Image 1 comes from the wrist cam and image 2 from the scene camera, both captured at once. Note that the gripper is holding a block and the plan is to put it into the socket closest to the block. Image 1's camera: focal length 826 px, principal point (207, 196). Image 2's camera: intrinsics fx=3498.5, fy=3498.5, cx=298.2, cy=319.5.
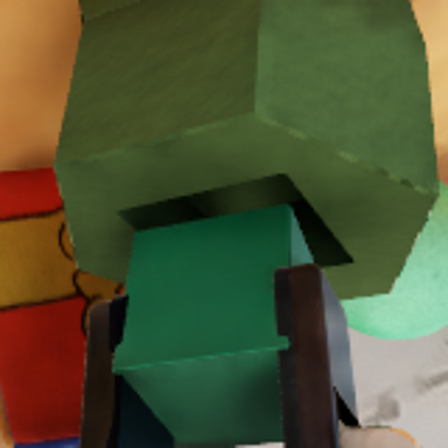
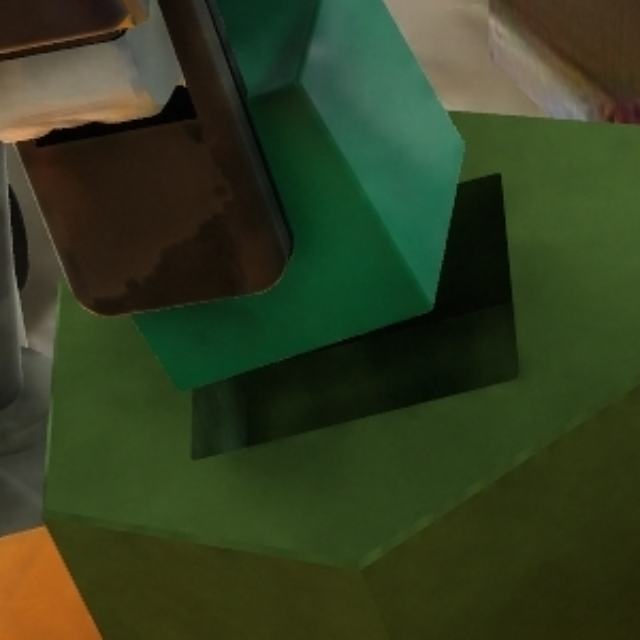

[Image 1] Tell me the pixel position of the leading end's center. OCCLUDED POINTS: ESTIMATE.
(235, 266)
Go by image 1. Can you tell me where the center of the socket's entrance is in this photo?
(239, 238)
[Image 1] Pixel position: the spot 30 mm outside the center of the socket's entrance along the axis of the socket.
(230, 388)
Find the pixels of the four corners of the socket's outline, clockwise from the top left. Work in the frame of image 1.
(114, 211), (285, 172), (355, 262), (203, 288)
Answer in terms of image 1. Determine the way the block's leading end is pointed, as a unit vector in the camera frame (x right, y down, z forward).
[0.07, -0.73, 0.68]
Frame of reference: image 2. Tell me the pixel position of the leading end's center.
(325, 268)
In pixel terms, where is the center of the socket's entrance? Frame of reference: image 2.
(350, 312)
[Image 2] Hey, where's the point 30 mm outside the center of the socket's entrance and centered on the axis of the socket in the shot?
(259, 88)
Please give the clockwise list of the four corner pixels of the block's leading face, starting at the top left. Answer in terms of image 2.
(225, 228), (467, 145), (434, 312), (178, 395)
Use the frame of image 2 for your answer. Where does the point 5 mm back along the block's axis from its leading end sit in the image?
(303, 231)
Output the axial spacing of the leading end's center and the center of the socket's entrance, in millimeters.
6.4 mm
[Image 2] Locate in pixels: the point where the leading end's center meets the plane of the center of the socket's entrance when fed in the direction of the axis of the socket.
(344, 314)
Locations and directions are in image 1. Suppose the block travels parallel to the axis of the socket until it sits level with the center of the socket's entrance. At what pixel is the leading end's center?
(237, 236)
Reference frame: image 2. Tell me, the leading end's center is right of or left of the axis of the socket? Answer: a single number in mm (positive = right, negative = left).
-0.7
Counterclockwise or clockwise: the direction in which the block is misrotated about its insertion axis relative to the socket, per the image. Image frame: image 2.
clockwise
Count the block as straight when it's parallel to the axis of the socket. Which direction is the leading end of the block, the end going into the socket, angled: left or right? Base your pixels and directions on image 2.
right
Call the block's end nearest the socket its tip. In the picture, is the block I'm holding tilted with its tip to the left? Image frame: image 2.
No
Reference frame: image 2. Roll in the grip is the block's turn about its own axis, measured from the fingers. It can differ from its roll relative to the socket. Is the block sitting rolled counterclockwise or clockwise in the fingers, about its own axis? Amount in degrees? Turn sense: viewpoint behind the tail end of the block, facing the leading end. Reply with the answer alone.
clockwise, 1°
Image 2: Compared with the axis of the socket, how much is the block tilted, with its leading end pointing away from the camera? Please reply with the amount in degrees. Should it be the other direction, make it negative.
-7
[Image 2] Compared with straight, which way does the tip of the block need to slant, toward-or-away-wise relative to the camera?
Away from the camera
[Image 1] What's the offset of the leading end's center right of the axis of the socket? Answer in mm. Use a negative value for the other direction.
-0.4
